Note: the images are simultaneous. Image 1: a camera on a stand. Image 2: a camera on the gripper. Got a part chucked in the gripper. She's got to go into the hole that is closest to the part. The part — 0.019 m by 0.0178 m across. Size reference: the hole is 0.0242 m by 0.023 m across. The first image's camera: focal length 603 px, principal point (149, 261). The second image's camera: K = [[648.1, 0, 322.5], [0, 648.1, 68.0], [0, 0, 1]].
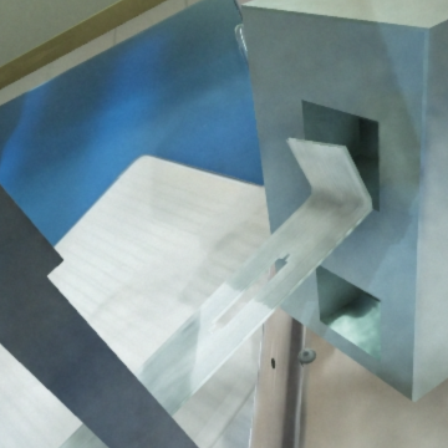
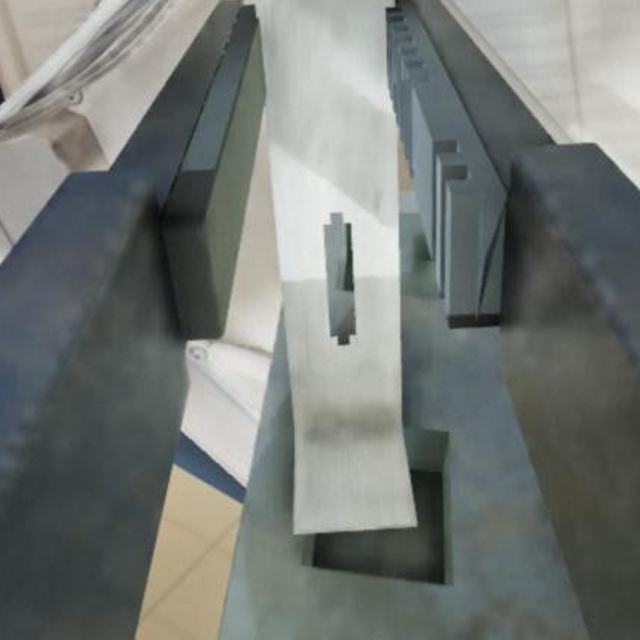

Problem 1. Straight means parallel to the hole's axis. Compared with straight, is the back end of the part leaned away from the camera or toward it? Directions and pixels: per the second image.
Away from the camera
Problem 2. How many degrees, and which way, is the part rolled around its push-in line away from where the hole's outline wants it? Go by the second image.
9° counterclockwise.
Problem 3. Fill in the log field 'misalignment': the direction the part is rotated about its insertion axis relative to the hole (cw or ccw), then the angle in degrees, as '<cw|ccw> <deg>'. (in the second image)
ccw 9
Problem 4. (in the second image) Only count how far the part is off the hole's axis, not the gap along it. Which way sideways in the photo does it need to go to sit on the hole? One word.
right
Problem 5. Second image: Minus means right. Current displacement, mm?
4.7 mm
